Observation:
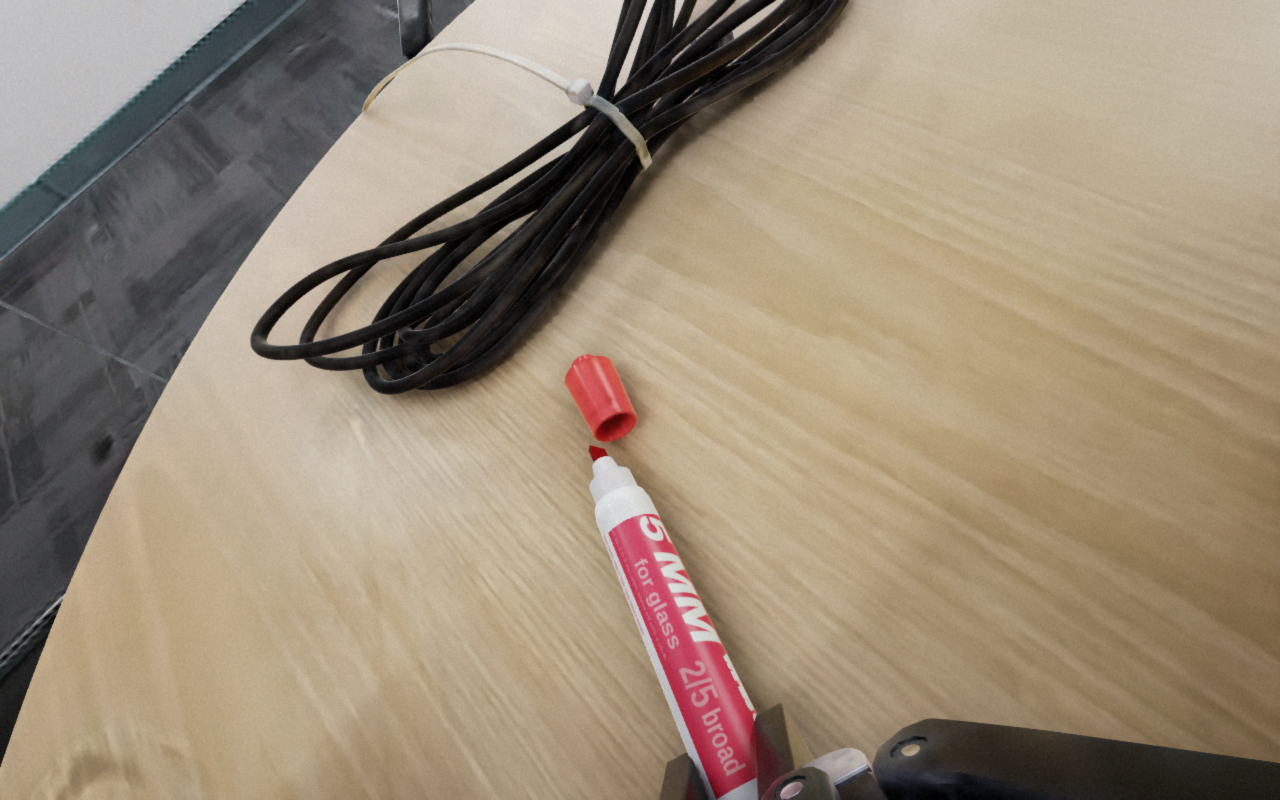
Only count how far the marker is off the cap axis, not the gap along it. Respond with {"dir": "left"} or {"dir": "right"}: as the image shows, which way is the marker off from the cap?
{"dir": "left"}
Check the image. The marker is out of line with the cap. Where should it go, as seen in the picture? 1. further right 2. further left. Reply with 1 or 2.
1
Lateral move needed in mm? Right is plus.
9 mm
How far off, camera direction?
6 mm too close to the camera.
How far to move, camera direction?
6 mm away from the camera.
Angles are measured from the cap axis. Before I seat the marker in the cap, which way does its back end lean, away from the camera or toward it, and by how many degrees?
Toward the camera, by 3.2 degrees.
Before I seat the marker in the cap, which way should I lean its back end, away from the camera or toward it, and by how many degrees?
Away from the camera, by 3.2 degrees.
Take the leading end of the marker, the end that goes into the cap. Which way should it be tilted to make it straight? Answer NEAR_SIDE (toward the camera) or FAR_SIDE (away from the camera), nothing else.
NEAR_SIDE
